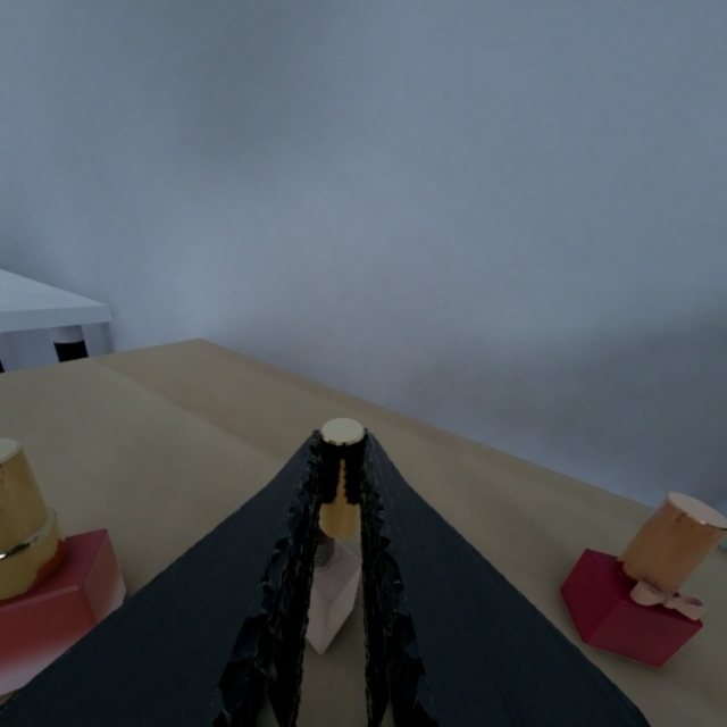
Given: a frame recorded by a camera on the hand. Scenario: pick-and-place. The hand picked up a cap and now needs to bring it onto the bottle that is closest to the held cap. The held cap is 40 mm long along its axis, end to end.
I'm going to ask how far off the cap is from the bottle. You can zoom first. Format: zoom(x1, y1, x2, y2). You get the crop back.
zoom(260, 410, 430, 580)
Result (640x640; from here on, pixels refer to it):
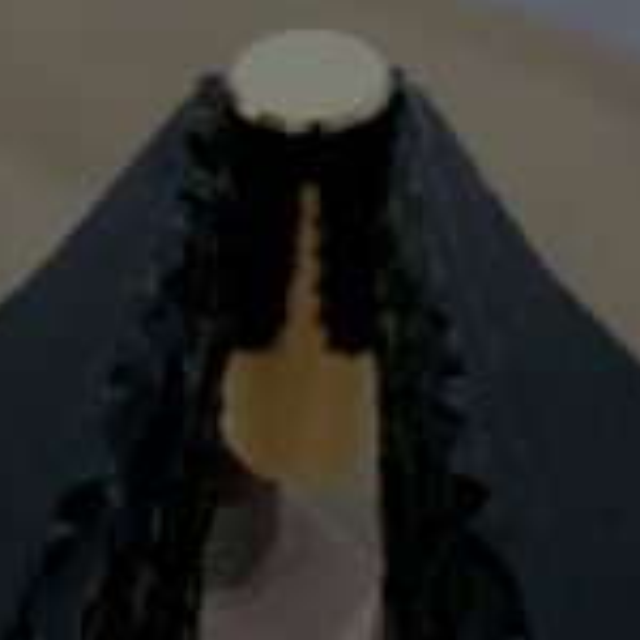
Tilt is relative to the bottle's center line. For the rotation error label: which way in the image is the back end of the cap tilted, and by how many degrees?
Left, 5°
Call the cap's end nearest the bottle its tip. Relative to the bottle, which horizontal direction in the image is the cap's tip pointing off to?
Right
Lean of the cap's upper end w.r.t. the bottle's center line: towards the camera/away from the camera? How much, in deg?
0 deg
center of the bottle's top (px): [232, 474]
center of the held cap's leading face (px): [303, 405]
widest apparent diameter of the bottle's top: 102 px
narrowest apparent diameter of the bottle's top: 95 px
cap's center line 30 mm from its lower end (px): [307, 161]
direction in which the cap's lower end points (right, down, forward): [-0.04, 0.93, 0.35]
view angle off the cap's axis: 38 deg
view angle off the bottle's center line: 35 deg
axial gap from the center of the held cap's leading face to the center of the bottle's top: 10 mm
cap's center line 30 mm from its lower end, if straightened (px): [338, 163]
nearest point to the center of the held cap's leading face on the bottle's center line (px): [240, 403]
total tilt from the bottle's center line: 5 deg
